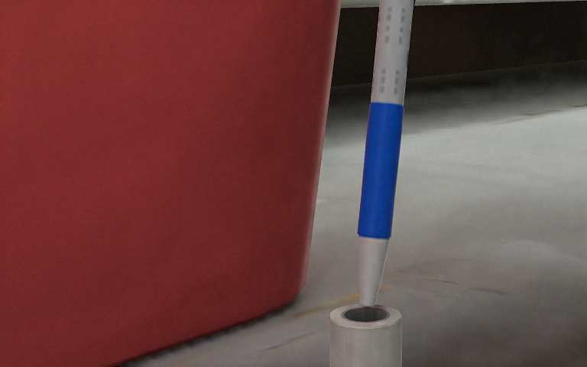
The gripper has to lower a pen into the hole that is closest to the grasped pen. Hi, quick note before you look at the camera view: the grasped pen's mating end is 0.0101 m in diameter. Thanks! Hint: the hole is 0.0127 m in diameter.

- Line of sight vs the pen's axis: 83°
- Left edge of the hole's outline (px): [343, 314]
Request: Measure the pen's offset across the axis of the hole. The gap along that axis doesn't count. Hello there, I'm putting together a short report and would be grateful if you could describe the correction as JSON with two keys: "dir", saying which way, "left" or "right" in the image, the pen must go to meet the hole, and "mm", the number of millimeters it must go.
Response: {"dir": "left", "mm": 0.7}
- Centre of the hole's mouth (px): [365, 314]
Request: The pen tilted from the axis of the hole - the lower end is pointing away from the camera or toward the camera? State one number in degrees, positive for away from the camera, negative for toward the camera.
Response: -10
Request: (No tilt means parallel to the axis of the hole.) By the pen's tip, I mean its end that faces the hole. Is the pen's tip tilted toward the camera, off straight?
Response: Yes.
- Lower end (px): [367, 306]
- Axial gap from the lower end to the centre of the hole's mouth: 3.3 mm
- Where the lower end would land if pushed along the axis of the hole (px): [367, 316]
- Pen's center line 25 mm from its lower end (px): [375, 222]
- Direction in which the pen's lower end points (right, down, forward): [-0.10, 1.00, 0.01]
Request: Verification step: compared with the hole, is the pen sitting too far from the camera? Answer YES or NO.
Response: NO
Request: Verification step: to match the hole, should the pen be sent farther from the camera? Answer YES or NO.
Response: YES
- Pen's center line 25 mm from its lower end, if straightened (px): [366, 224]
